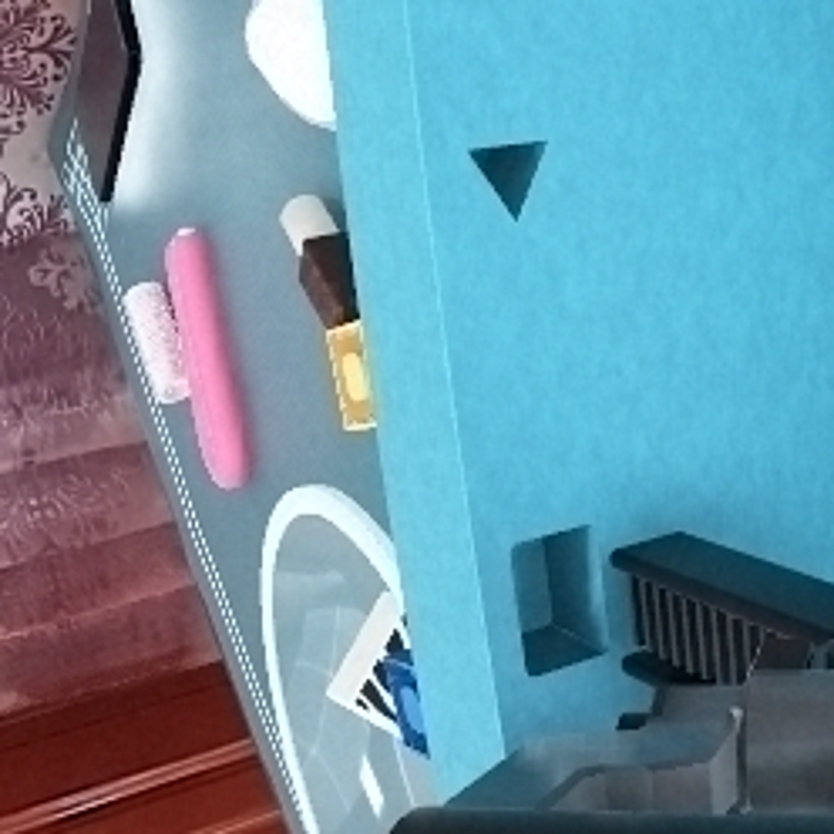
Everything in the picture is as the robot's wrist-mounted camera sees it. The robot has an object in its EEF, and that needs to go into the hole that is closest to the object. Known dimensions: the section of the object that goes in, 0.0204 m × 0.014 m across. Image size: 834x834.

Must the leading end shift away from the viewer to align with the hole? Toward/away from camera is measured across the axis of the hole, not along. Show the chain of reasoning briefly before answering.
Leading end at [649, 600], hole at [561, 600]
Gap along the axis ≈ 1.7 mm
Pushed straight in, it lands at [644, 598]
Its miss has a component of 74.5 px away from the viewer
Scale that way ≈ 5.41 px/mm
Offset = 74.5 / 5.41 = 13.8 mm
Answer: no

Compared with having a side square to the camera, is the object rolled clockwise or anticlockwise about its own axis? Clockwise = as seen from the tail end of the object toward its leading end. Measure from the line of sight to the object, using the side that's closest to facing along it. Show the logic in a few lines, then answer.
Across its leading end, its midline runs from [643, 538] to [655, 661]
Square to the camera, that would run from [675, 540] to [624, 661]
So it's rolled about 34° anticlockwise
Answer: anticlockwise

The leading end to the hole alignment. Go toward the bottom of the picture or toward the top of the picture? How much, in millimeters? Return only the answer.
down, 5.5 mm
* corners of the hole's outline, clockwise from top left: [508, 545], [595, 522], [610, 652], [527, 679]
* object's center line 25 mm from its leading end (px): [747, 642]
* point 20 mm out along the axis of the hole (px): [631, 634]
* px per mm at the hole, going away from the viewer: 5.6
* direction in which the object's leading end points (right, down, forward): [-0.57, -0.26, 0.78]
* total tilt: 1°
